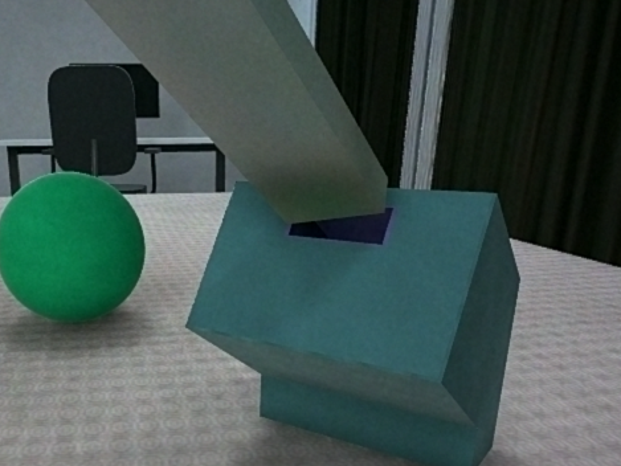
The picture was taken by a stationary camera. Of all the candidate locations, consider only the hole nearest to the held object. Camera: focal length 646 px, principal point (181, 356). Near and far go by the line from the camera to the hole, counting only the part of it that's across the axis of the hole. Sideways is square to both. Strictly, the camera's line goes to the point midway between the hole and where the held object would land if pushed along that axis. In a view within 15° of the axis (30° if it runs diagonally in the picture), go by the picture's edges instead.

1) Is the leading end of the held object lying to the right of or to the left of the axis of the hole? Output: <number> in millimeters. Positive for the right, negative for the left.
1.9

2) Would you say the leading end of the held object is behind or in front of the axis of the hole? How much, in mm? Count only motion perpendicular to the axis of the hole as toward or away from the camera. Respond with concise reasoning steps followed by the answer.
Leading end at (335, 202), hole at (338, 222)
Gap along the axis ≈ 4.5 mm
Pushed straight in, it lands at (342, 211)
Its miss has a component of 5.8 px away from the viewer
Scale that way ≈ 3.78 px/mm
Offset = 5.8 / 3.78 = 1.5 mm
Answer: 1.5 mm behind

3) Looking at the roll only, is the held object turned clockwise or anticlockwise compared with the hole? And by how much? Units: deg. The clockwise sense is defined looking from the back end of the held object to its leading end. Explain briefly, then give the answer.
Across its leading end, its midline runs from (289, 208) to (386, 195)
Matched to the hole, that would run from (291, 199) to (384, 205)
So it's rolled about 11° anticlockwise
Answer: 11° anticlockwise

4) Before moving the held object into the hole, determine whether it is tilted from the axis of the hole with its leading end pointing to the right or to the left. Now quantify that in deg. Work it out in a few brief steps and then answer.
Leading end at (335, 202)
50 mm back along its center line: (222, 46)
If it were straight, that would be at (225, 44)
The difference has a component of 3.7 px to the left
At about 7.0 px/mm, that's 3.7 / 7.0 = 0.5 mm
Its back end leans asin(0.5 / 50) = 1° that way, so its leading end points to the right
Answer: 1° right
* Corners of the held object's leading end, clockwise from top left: (291, 192), (388, 178), (384, 213), (287, 224)
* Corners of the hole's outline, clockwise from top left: (299, 201), (393, 207), (382, 244), (287, 235)
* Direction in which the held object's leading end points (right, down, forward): [0.53, 0.28, 0.80]
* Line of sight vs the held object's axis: 36°
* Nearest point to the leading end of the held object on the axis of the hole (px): (331, 212)
